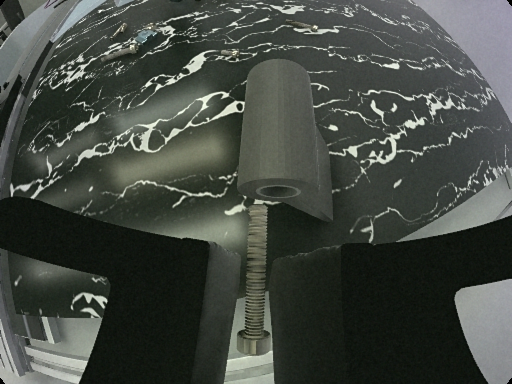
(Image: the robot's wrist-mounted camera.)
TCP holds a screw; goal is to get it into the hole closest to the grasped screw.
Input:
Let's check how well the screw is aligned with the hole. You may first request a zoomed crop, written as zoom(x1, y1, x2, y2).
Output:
zoom(180, 130, 350, 300)
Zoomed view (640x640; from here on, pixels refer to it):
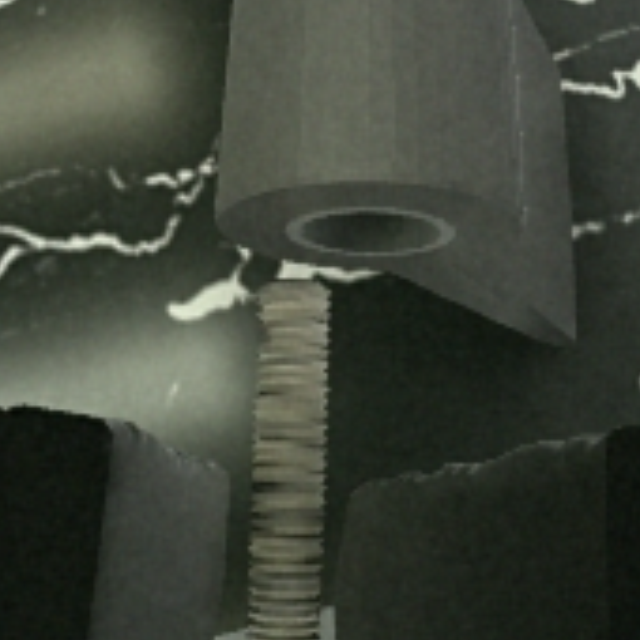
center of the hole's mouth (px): (370, 233)
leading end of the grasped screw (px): (294, 284)
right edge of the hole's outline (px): (441, 236)
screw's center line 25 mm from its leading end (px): (284, 589)
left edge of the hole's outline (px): (298, 231)
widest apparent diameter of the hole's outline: 144 px
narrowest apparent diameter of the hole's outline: 40 px
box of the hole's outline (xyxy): [298, 212, 441, 252]
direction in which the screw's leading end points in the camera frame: [0.03, -0.95, 0.31]
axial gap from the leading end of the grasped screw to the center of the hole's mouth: 4.1 mm
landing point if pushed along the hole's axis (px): (296, 238)
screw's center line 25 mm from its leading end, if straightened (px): (279, 587)
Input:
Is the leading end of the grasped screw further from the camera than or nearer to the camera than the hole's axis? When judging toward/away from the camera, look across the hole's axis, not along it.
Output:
further
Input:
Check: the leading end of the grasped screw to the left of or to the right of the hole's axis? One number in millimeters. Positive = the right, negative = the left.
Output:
-6.1
